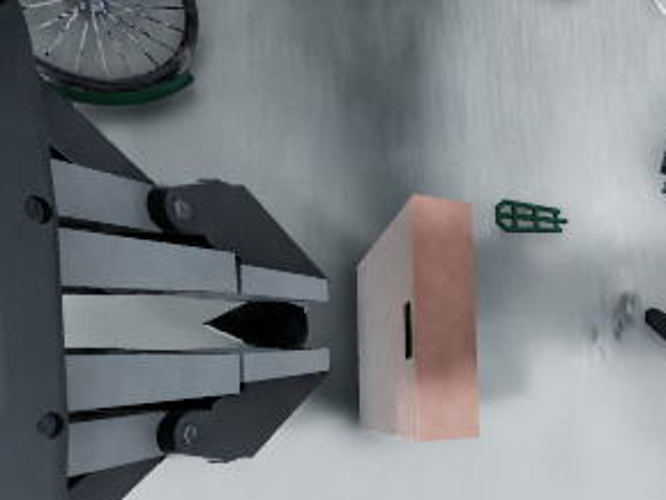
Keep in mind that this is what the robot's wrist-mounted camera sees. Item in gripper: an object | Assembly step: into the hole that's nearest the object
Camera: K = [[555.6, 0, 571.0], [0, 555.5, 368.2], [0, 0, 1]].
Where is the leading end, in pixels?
[309, 327]
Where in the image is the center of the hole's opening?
[408, 330]
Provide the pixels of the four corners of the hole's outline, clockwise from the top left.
[404, 304], [410, 300], [412, 357], [405, 359]
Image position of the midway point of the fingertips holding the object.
[278, 324]
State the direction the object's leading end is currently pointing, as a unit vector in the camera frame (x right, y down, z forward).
[0.96, 0.01, 0.27]
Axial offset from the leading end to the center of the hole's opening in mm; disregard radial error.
27 mm
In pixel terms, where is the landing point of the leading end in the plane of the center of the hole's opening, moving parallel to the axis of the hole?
[405, 329]
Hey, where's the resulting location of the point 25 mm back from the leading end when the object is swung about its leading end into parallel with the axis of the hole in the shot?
[202, 324]
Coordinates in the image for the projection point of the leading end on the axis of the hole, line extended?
[310, 328]
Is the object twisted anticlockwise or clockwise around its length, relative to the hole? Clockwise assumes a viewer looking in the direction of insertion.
anticlockwise
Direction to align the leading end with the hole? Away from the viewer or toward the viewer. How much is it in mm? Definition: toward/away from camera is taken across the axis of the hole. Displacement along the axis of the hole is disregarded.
Can't tell exactly from this view: probably between 13 mm toward and 1 mm toward. I'd look again from closer, or from another side.
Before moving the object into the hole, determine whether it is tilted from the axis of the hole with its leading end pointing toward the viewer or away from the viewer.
toward
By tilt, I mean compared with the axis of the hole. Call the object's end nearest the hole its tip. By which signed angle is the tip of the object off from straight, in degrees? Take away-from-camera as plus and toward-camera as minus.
-14.2°
